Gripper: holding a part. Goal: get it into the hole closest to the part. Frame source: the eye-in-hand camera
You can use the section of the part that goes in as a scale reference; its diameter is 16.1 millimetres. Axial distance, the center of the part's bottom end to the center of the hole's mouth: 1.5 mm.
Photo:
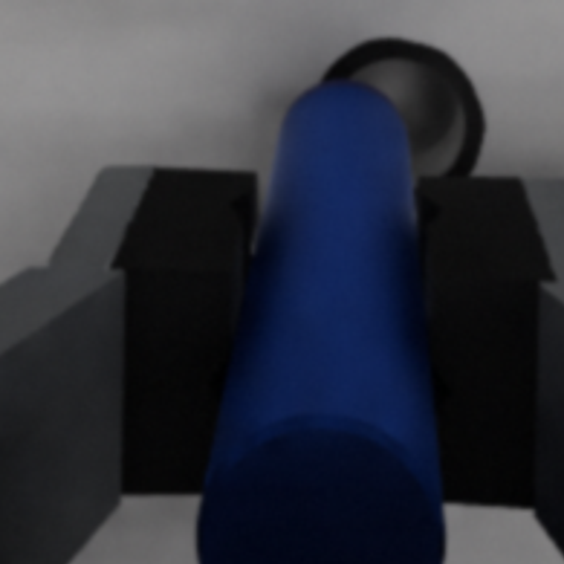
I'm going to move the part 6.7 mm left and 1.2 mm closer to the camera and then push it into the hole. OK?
Not yet. That move goes the wrong way. Move the part 6.7 mm right and 1.2 mm closer to the camera. Then push it straight in.
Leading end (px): (343, 142)
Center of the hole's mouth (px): (397, 126)
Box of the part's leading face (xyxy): [278, 77, 408, 206]
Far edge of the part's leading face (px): (343, 207)
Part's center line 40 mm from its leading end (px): (330, 410)
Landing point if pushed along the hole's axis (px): (343, 135)
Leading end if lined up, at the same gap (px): (397, 132)
